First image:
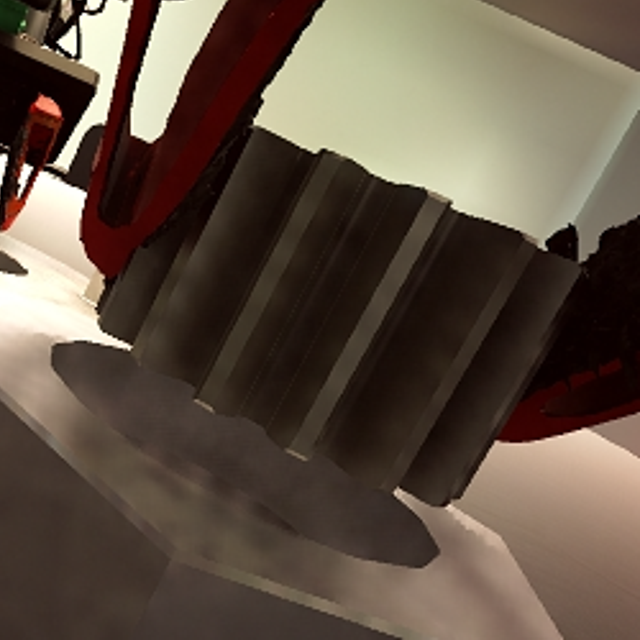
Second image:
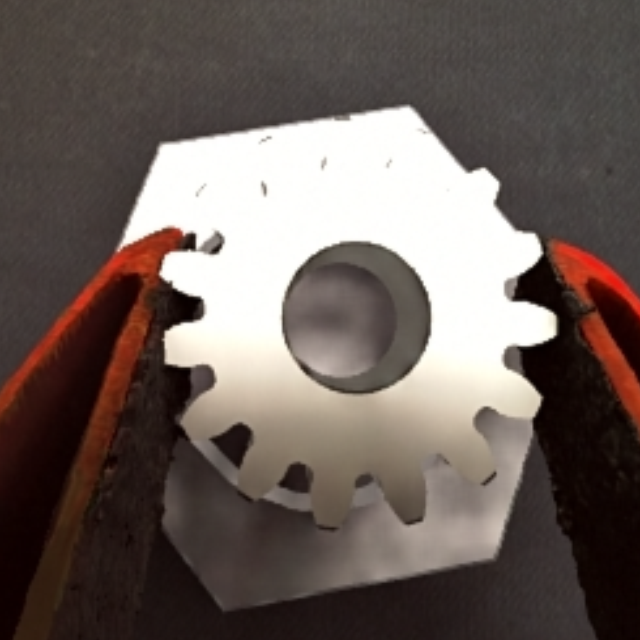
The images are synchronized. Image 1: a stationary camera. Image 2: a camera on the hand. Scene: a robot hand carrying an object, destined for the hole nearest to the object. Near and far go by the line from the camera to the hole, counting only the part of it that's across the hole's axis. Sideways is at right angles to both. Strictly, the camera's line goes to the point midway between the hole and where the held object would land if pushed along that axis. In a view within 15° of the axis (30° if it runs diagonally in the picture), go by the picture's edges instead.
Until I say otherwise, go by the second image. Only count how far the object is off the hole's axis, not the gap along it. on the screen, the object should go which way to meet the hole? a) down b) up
a
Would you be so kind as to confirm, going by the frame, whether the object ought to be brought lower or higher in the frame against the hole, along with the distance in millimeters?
Lower, 3.5 mm
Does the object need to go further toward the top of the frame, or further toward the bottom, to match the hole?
Further toward the bottom
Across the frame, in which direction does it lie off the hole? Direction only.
right
